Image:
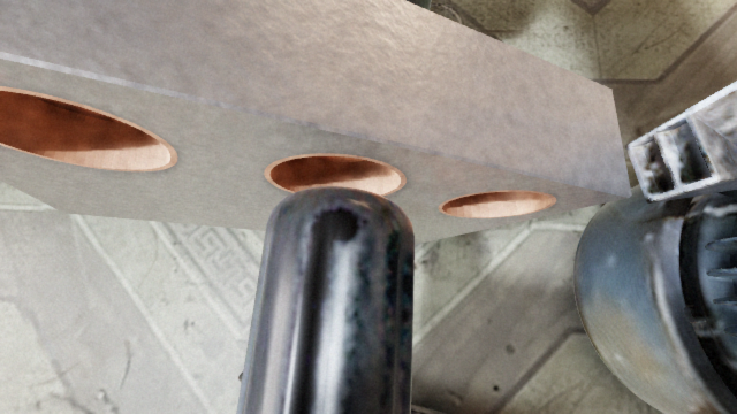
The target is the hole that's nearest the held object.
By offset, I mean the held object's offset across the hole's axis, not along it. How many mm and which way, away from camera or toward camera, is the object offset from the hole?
8.8 mm toward the camera.
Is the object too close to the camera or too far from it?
Too close
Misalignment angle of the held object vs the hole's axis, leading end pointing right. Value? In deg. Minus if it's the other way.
4
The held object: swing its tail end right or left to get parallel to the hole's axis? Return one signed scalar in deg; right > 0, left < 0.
4
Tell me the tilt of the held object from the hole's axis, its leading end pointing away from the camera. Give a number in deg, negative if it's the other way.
2
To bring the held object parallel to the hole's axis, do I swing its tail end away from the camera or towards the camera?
Away
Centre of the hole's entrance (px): [336, 181]
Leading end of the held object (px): [344, 201]
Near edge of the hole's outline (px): [336, 155]
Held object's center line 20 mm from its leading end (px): [334, 302]
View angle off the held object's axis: 73°
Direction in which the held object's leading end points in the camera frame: [0.08, -0.95, 0.29]
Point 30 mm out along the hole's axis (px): [330, 315]
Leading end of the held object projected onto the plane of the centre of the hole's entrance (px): [346, 168]
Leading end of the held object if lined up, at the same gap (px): [335, 210]
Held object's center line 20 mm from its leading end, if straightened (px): [341, 303]
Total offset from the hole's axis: 9.0 mm
